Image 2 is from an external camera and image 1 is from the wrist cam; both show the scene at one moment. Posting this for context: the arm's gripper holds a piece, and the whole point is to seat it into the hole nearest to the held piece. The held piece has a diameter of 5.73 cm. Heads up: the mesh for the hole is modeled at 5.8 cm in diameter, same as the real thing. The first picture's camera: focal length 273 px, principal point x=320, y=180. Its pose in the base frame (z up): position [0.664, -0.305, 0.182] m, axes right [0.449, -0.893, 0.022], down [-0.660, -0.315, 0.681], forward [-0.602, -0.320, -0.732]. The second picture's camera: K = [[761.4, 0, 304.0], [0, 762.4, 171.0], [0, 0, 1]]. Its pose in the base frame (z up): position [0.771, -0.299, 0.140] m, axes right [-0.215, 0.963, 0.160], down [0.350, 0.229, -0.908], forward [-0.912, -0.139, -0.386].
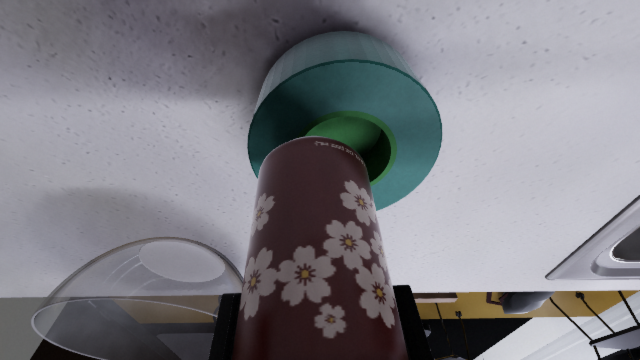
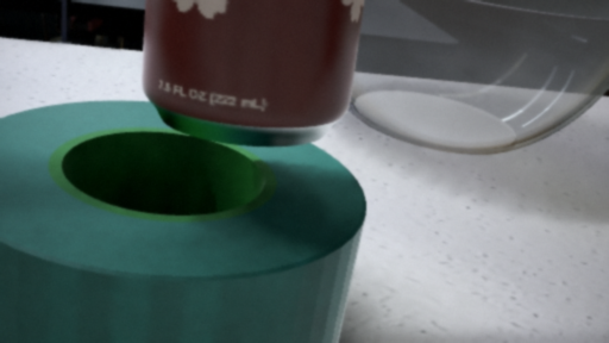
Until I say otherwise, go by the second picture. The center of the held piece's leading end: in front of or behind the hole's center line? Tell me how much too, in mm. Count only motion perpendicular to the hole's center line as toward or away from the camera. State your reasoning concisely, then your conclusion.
The second picture: leading end at x=244, y=123, hole at x=166, y=168
The first picture: leading end at x=313, y=167, hole at x=344, y=157
Let g be the gap along the axis, d the offset away from the second picture's camera, and s the offset to the right in the second picture
s ≈ 20.4 mm
In the second picture it looks 14.8 mm out along the axis: 0.91 g + 0.41 d - 0.02 s = 14.8
In the first picture it looks 3.1 mm out along the axis: 0.63 g + 0.74 d - 0.26 s = 3.1
Solving: g = 18.8 mm, d = -4.7 mm
=> In front, 4.7 mm
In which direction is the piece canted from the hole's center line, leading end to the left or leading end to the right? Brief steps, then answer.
Leading end at x=244, y=123
30 mm back along its center line: x=254, y=15
If it were straight, that would be at x=258, y=17
The difference has a component of 4.3 px to the left
At about 3.76 px/mm, that's 4.3 / 3.76 = 1.1 mm
Its back end leans asin(1.1 / 30) = 2° that way, so its leading end points to the right
=> Right
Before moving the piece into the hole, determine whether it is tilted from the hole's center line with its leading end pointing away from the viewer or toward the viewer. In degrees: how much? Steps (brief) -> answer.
If it were straight, the piece would be seen about 70° from end-on
It's seen about 75° from end-on
Its back end leans 75 - 70 = 5° away from the viewer, so its leading end points toward the viewer
=> Toward, 5 deg
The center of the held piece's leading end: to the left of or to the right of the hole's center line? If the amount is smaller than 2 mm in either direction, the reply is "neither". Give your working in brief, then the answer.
Leading end at x=244, y=123, hole at x=166, y=168
Gap along the axis ≈ 18.6 mm
Pushed straight in, it lands at x=235, y=183
Its miss has a component of 70.9 px to the right
Scale that way ≈ 3.47 px/mm
Offset = 70.9 / 3.47 = 20.4 mm
=> Right
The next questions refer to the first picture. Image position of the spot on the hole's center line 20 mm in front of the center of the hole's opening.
x=347, y=179
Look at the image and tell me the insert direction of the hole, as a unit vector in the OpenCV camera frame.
[-0.02, -0.68, 0.73]
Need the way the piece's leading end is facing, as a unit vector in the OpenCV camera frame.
[-0.04, -0.75, 0.66]
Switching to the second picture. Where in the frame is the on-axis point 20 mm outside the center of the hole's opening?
x=172, y=104
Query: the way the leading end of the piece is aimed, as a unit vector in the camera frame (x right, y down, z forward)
[-0.12, 0.94, 0.31]
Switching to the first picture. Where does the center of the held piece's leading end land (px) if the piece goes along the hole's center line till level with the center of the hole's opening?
x=312, y=147
